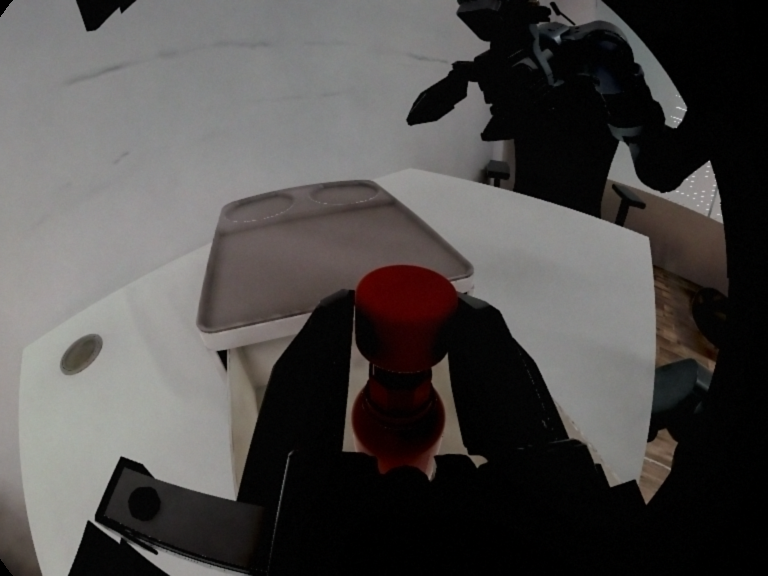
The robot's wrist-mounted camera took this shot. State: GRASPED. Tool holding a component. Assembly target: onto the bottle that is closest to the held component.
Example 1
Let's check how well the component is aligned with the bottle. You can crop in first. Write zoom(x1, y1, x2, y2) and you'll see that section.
zoom(330, 280, 550, 500)
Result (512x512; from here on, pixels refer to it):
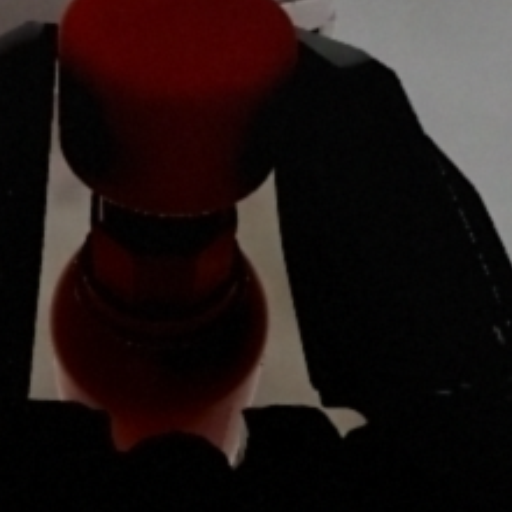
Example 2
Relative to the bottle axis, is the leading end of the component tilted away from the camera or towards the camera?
Towards
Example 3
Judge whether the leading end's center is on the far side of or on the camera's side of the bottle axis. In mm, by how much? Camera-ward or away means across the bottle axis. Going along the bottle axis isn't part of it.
5.5 mm to the camera's side
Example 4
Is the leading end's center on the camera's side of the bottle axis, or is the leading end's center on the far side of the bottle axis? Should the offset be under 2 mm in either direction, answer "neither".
Camera's side
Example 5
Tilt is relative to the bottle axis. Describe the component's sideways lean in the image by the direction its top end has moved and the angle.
Right, 3°
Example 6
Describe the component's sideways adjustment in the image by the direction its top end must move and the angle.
Left, 3°
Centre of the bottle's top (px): (164, 198)
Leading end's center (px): (168, 137)
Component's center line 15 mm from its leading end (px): (177, 49)
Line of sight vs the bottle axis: 41°
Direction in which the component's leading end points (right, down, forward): [-0.04, 0.84, 0.54]
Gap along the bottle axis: 19.0 mm
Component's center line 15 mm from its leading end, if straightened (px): (171, 52)
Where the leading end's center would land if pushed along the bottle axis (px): (165, 223)
